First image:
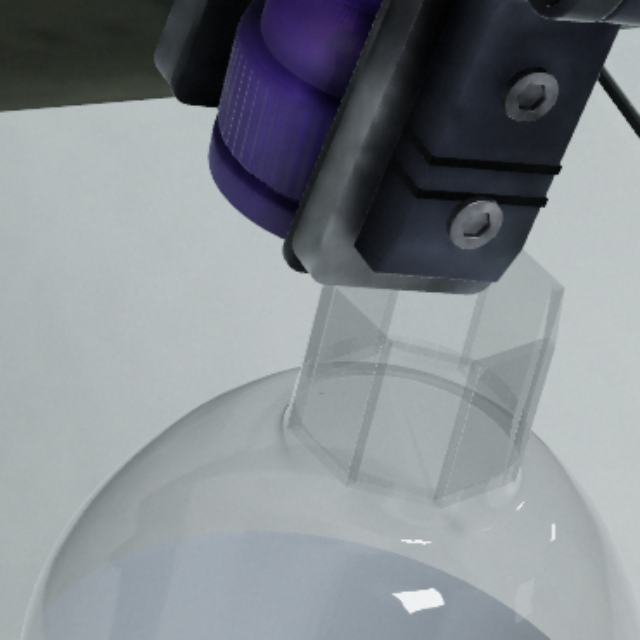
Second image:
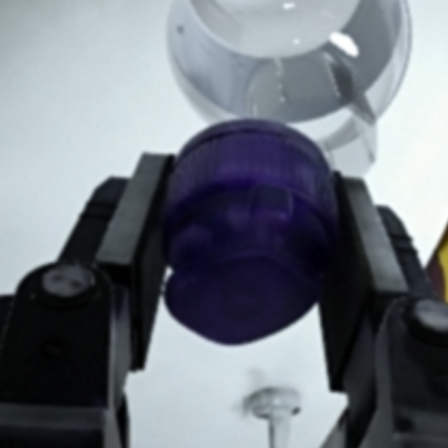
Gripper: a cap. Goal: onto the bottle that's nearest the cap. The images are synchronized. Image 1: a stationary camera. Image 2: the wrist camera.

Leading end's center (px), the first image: [358, 180]
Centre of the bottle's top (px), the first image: [445, 286]
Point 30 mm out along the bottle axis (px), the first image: [507, 53]
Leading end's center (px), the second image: [251, 188]
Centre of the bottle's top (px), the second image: [315, 151]
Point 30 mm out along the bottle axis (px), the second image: [338, 266]
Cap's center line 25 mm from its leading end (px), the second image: [246, 289]
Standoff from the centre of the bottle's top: 5.4 mm
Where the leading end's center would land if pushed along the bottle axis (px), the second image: [250, 171]
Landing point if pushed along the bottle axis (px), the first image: [348, 221]
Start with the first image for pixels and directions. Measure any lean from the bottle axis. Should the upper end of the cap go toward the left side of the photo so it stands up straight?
No
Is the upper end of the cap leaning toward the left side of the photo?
Yes
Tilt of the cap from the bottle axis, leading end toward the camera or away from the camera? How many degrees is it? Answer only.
Toward, 3.3°
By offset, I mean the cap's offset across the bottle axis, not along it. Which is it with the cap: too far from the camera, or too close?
Too far from the camera, 7.0 mm.
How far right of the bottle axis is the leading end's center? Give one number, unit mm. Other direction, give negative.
-11.7
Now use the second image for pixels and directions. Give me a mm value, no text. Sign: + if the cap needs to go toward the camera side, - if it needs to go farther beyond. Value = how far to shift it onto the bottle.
2.8
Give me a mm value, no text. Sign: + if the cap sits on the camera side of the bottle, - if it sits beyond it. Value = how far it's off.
-2.8
